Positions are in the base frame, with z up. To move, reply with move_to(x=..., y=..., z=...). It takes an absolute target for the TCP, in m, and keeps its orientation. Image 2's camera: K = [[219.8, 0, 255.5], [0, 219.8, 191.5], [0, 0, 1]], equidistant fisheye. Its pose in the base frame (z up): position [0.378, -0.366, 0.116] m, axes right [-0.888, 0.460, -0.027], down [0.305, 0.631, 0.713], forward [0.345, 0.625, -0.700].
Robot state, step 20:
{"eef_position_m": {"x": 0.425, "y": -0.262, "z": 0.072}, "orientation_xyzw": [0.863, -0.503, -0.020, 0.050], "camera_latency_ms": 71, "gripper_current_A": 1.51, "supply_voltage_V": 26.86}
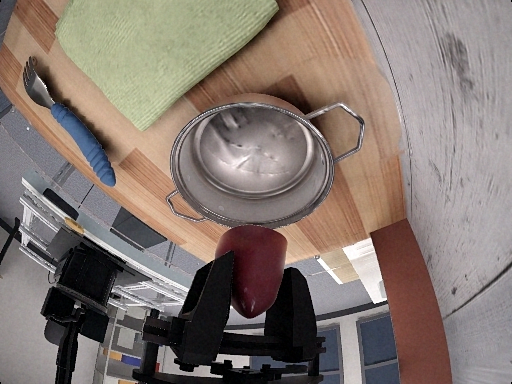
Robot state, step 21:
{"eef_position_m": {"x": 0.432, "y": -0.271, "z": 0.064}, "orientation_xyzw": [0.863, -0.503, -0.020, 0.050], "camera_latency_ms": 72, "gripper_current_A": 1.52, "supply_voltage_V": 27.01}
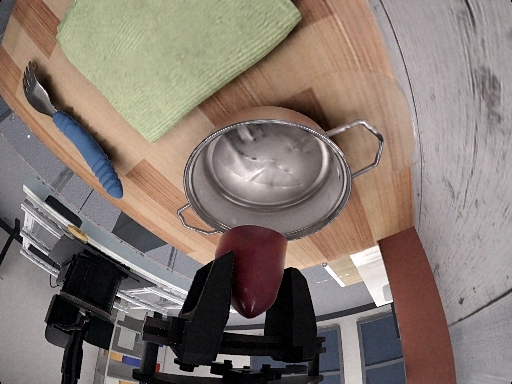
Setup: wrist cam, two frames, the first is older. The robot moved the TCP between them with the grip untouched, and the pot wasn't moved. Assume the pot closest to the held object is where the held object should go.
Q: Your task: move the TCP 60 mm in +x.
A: move_to(x=0.492, y=-0.271, z=0.064)
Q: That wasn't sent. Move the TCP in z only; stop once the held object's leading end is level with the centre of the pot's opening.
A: move_to(x=0.432, y=-0.271, z=0.045)
